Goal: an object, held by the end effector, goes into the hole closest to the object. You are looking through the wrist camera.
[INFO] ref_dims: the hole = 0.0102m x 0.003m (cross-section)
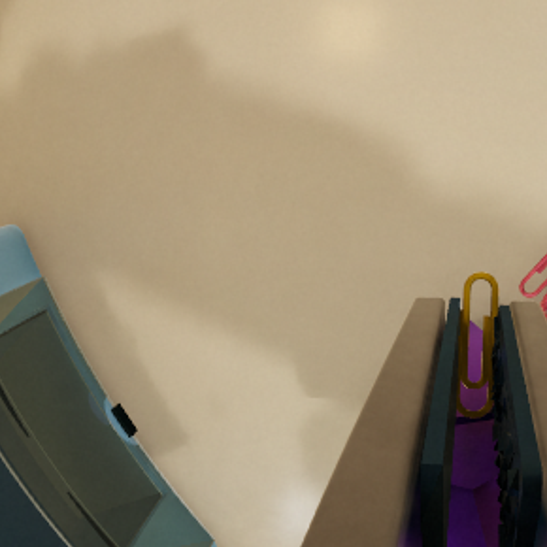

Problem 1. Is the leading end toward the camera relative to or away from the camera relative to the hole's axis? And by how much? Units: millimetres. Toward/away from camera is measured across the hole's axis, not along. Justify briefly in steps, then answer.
Leading end at (472, 418), hole at (470, 419)
Gap along the axis ≈ 1.3 mm
Pushed straight in, it lands at (473, 423)
Its miss has a component of 5.2 px toward the camera
Scale that way ≈ 2.6 px/mm
Offset = 5.2 / 2.6 = 2.0 mm
So: Toward, 2.0 mm
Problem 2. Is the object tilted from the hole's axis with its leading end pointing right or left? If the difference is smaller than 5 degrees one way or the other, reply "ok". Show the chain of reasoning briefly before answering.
Leading end at (472, 418)
20 mm back along its center line: (476, 319)
If it were straight, that would be at (453, 327)
The difference has a component of 24.9 px right
At about 5.24 px/mm, that's 24.9 / 5.24 = 4.8 mm
Its back end leans asin(4.8 / 20) = 14° that way, so its leading end points left
So: Left
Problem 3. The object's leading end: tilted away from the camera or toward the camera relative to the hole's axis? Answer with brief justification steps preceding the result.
If it were straight, the object would be seen about 58° from end-on
It's seen about 77° from end-on
Its back end leans 77 - 58 = 19° away from the camera, so its leading end points toward the camera
So: Toward
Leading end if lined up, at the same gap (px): (469, 414)
